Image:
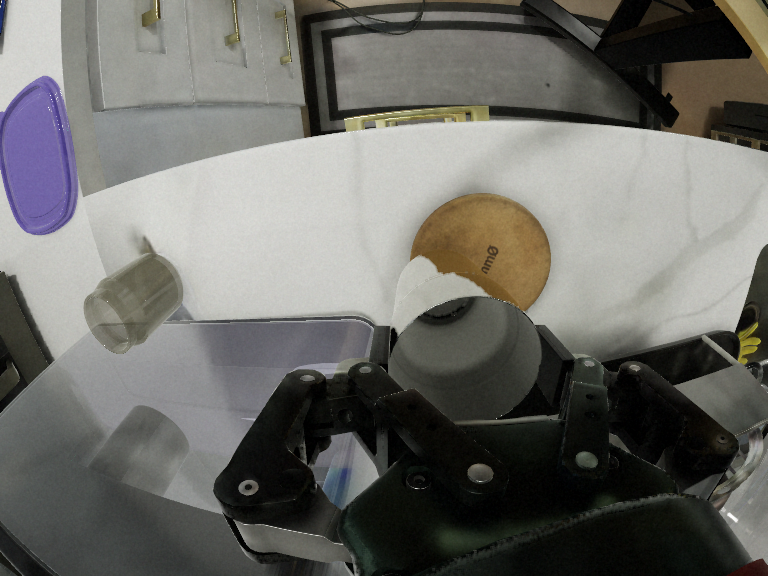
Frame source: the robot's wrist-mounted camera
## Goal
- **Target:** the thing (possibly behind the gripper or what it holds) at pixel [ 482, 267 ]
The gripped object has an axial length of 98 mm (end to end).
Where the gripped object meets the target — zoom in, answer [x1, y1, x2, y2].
[230, 140, 660, 570]
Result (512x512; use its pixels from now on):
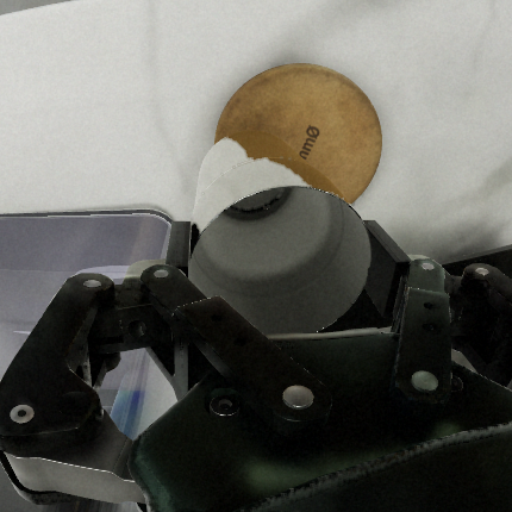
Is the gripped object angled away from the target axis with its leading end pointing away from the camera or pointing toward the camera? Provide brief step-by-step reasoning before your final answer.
Leading end at [248, 175]
50 mm back along its center line: [262, 214]
If it were straight, that would be at [250, 223]
The difference has a component of 6.3 px toward the camera
At about 1.87 px/mm, that's 6.3 / 1.87 = 3.4 mm
Its tail end leans asin(3.4 / 50) = 4° that way, so its leading end points away from the camera
Answer: away
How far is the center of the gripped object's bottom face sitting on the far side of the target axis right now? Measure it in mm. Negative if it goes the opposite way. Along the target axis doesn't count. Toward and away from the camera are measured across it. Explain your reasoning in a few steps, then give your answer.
Leading end at [248, 175], target at [300, 152]
Gap along the axis ≈ 10.2 mm
Pushed straight on, it lands at [247, 167]
Its miss has a component of 4.3 px away from the camera
Scale that way ≈ 1.58 px/mm
Offset = 4.3 / 1.58 = 2.7 mm
Answer: +2.7
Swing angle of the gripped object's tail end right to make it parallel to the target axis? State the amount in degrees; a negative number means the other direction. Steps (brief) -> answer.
Leading end at [248, 175]
50 mm back along its center line: [262, 214]
If it were straight, that would be at [250, 223]
The difference has a component of 13.0 px right
At about 2.2 px/mm, that's 13.0 / 2.2 = 5.9 mm
Its tail end leans asin(5.9 / 50) = 7° that way, so its leading end points left
Answer: -7
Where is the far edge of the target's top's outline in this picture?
[312, 223]
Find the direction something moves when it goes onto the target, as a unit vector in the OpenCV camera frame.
[0.11, -0.44, 0.89]
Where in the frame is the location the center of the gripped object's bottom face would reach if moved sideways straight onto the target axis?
[303, 159]
